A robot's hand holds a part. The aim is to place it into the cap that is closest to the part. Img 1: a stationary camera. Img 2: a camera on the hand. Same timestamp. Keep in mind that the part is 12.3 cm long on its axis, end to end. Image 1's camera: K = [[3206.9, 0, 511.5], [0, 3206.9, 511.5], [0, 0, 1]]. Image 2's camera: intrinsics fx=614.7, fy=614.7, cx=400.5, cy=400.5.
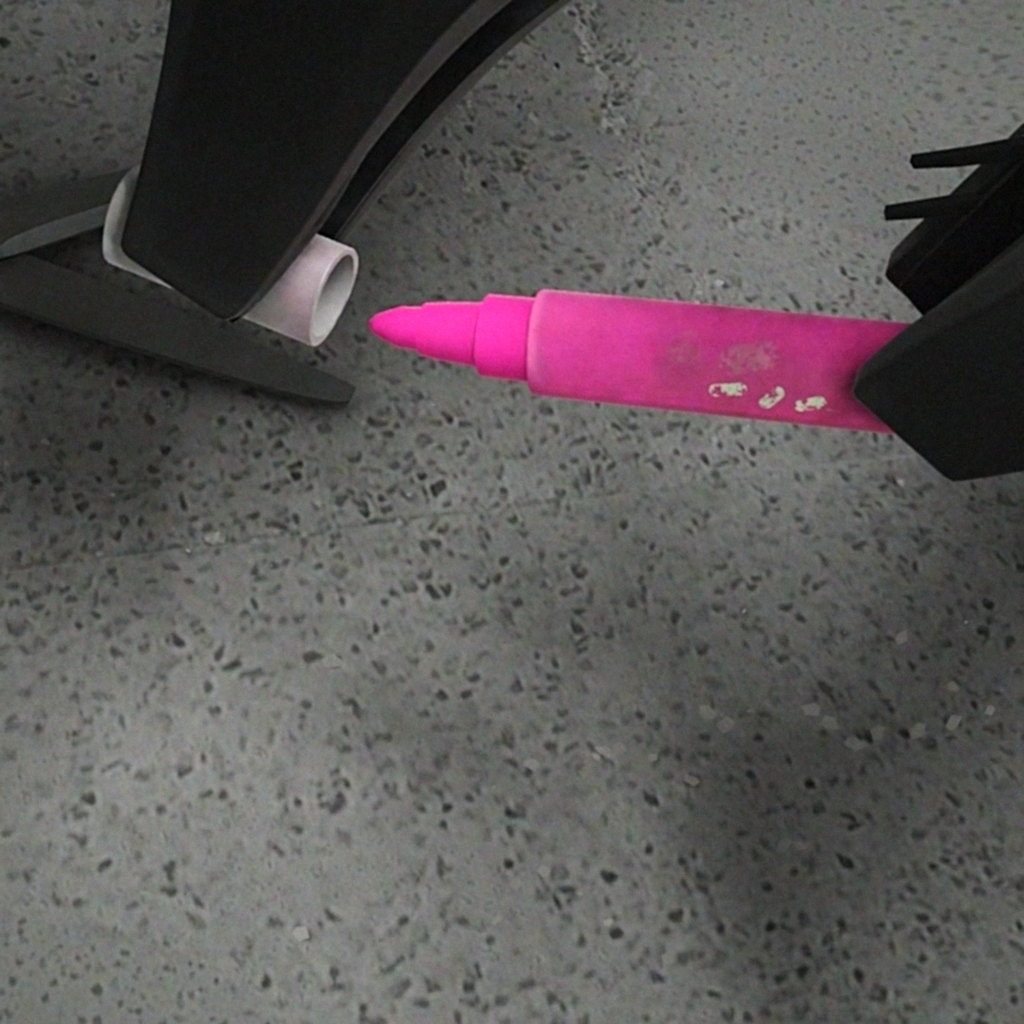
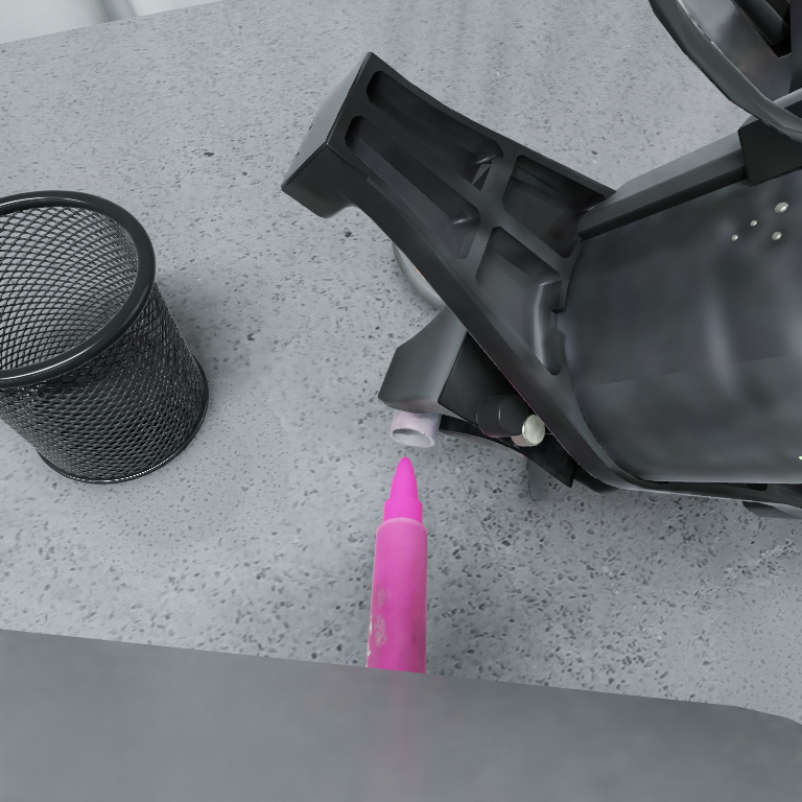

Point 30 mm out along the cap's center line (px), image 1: [524, 373]
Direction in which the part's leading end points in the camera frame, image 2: [0.04, -0.78, 0.62]
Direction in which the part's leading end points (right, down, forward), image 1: [-0.96, -0.11, 0.25]
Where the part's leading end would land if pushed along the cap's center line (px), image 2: [409, 440]
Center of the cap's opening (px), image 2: [411, 437]
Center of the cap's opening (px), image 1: [333, 295]
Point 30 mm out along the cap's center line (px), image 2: [388, 528]
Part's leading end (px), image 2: [405, 457]
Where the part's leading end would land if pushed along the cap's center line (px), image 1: [331, 308]
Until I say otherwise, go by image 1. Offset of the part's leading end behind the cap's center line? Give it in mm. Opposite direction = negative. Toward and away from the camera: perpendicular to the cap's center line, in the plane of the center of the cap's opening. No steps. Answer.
1.5
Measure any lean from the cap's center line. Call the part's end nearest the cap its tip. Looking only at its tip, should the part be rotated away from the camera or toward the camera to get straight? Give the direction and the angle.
Toward the camera, 2°
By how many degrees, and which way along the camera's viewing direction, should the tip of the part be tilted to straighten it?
2° toward the camera
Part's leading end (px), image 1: [370, 324]
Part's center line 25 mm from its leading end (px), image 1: [539, 340]
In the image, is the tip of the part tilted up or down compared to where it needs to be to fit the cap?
down
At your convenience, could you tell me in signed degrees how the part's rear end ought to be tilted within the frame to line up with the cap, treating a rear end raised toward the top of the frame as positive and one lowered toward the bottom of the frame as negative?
-16°
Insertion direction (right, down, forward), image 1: [-0.90, -0.38, 0.21]
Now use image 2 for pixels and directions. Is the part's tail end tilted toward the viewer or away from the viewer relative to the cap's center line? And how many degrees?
13 deg toward
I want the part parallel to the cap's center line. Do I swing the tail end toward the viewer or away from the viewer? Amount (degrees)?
13 deg away
